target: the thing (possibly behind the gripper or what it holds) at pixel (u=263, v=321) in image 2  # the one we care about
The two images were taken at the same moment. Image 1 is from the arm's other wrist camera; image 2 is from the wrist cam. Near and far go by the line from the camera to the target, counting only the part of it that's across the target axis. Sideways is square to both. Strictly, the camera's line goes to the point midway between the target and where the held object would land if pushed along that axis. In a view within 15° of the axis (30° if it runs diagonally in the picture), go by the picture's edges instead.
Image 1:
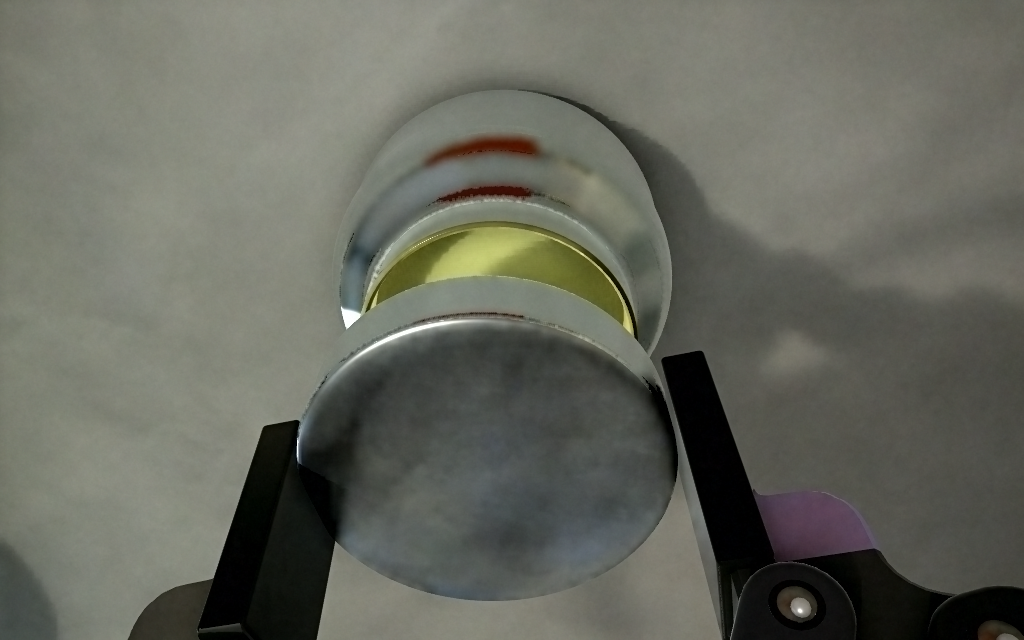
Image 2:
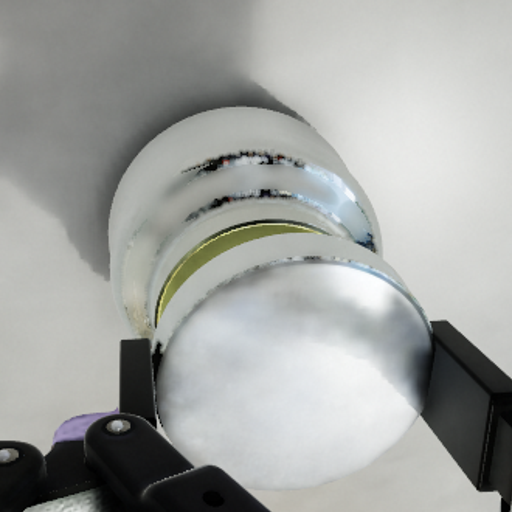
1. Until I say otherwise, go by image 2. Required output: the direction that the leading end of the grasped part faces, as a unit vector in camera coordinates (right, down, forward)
[-0.07, -0.51, 0.86]
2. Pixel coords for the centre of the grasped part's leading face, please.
(284, 356)
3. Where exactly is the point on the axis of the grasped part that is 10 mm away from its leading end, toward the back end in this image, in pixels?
(293, 380)
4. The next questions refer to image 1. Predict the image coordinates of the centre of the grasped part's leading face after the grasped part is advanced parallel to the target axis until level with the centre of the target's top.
(494, 366)
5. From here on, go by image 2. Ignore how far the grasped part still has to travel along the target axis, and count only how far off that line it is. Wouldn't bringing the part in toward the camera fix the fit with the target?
No
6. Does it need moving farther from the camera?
Yes.
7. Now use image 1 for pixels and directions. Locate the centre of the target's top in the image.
(497, 353)
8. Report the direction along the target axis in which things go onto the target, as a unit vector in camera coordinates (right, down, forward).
[0.02, -0.50, 0.87]
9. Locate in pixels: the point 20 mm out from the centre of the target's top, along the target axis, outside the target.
(493, 413)
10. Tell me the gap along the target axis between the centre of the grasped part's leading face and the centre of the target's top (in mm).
20.9 mm
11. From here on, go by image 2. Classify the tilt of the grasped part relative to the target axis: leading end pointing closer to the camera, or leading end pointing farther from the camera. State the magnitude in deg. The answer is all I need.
Farther, 1°
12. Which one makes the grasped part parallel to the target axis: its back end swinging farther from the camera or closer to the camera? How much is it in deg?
Farther, 1°
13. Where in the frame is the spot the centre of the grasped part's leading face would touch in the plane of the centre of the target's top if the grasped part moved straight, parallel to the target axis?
(268, 311)
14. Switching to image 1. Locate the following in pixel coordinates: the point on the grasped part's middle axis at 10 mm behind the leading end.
(487, 468)
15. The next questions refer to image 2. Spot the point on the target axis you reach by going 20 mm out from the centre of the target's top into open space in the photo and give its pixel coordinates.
(277, 364)
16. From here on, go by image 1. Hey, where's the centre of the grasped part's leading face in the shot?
(489, 430)
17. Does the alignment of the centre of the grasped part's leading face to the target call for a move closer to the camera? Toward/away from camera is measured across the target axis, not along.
Yes
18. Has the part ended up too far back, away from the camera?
Yes
